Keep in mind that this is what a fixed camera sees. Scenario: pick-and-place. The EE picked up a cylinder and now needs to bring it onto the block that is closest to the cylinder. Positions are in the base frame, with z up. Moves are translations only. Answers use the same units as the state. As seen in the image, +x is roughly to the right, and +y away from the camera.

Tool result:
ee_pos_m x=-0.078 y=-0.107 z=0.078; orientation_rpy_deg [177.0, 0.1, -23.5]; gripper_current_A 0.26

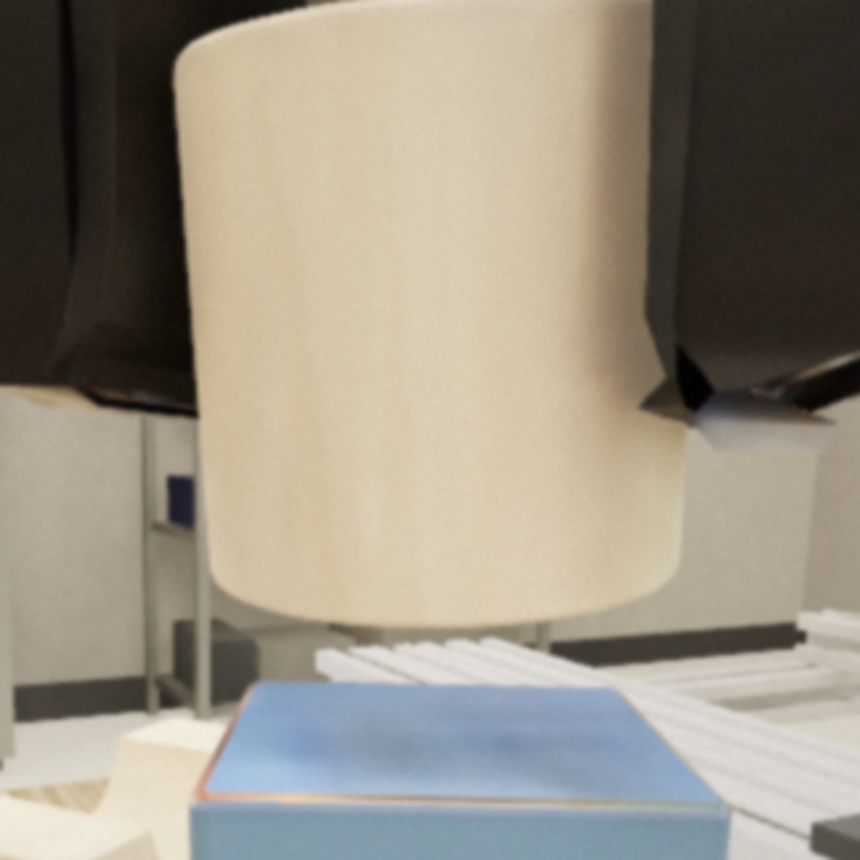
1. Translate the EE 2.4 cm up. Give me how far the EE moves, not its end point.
x=0.000 y=0.000 z=0.024
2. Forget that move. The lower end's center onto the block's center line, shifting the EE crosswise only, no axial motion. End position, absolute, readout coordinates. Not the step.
x=-0.077 y=-0.107 z=0.078
